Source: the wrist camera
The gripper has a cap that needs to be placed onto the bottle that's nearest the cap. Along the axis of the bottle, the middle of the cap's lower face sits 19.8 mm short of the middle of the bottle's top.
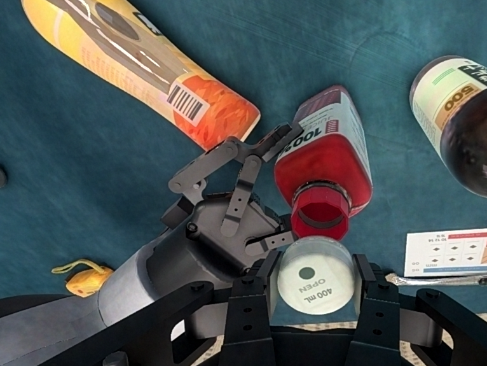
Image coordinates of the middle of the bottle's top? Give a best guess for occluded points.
(319, 224)

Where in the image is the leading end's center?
(317, 266)

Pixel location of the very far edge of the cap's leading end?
(314, 293)

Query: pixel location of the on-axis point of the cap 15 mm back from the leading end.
(316, 283)

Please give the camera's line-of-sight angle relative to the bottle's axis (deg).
39°

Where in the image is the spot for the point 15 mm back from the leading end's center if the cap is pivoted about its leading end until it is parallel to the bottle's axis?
(315, 287)

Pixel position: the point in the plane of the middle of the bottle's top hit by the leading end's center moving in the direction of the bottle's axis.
(319, 242)

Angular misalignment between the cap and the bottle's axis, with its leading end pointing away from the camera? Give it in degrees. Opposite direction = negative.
12

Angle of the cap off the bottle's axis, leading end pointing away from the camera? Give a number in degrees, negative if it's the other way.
12

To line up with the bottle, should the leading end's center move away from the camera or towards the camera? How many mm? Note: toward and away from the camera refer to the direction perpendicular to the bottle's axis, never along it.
towards, 15 mm

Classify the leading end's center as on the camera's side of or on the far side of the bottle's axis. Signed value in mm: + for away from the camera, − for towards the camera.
15

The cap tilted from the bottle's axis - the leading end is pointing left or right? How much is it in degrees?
left, 1°
